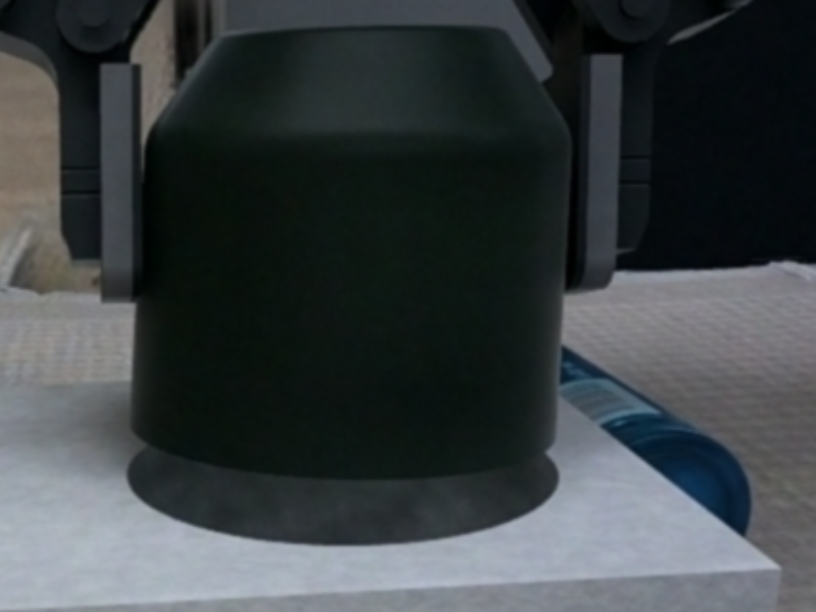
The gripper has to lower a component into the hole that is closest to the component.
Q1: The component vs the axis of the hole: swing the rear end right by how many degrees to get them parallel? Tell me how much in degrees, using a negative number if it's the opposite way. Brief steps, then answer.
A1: Leading end at (336, 421)
50 mm back along its center line: (352, 135)
If it were straight, that would be at (342, 136)
The difference has a component of 10.1 px right
At about 6.03 px/mm, that's 10.1 / 6.03 = 1.7 mm
Its rear end leans asin(1.7 / 50) = 2° that way, so its leading end points left
Final answer: -2
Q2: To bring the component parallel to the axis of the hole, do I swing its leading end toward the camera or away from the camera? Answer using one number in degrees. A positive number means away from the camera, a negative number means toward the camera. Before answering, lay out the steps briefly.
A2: If it were straight, the component would be seen about 73° from end-on
It's seen about 76° from end-on
Its rear end leans 76 - 73 = 3° away from the camera, so its leading end points toward the camera
Final answer: 3
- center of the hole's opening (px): (336, 466)
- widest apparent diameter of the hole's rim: 431 px
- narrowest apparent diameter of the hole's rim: 138 px
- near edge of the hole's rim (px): (334, 546)
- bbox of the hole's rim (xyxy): [127, 407, 558, 545]
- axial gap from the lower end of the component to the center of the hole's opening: 8.1 mm
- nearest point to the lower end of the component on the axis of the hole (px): (337, 424)
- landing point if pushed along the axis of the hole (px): (335, 463)
